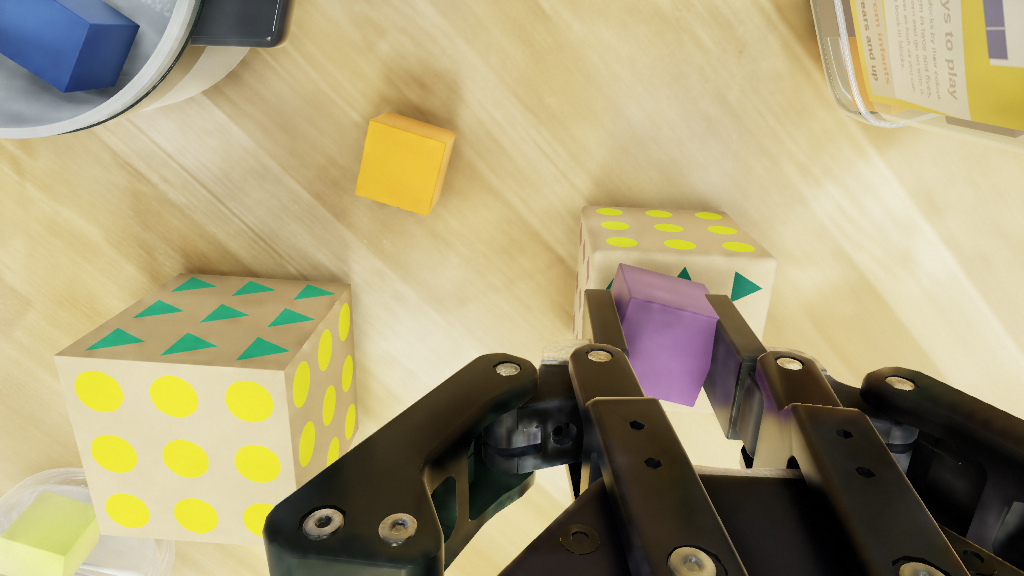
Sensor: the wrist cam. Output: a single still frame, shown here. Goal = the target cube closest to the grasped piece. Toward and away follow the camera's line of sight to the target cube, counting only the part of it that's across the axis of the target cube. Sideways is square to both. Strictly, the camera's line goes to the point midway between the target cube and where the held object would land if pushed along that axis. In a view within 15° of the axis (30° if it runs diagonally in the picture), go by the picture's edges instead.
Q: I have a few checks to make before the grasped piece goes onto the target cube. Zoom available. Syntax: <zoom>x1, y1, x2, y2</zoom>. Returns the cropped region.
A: <zoom>400, 66, 910, 576</zoom>
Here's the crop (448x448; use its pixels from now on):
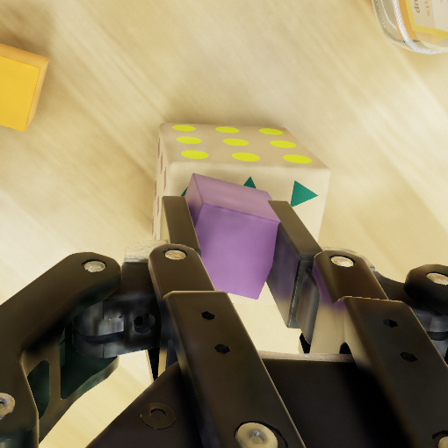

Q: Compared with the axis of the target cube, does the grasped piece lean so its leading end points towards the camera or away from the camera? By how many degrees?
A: 1° away

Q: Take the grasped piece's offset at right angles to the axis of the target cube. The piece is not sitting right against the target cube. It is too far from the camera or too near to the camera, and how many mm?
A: Too near to the camera, by 14.9 mm.

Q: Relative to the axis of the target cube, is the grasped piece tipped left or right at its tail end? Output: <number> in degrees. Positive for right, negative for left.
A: 0

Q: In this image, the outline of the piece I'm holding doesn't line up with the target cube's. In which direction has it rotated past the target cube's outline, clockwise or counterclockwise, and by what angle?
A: Clockwise, 12°.

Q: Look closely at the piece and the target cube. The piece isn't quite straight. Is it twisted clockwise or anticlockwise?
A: clockwise

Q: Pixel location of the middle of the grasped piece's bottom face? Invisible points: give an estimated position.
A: [217, 217]

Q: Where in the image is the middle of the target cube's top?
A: [241, 239]

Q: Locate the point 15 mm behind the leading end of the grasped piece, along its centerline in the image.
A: [225, 237]

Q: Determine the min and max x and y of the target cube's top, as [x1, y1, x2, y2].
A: [158, 163, 334, 308]

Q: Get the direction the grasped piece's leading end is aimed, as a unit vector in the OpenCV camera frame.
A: [0.05, -0.37, 0.93]

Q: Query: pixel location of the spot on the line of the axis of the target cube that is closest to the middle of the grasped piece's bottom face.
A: [245, 249]

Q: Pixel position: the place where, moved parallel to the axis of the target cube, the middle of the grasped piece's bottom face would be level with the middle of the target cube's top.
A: [213, 208]

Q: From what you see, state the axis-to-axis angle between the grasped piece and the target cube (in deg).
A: 1
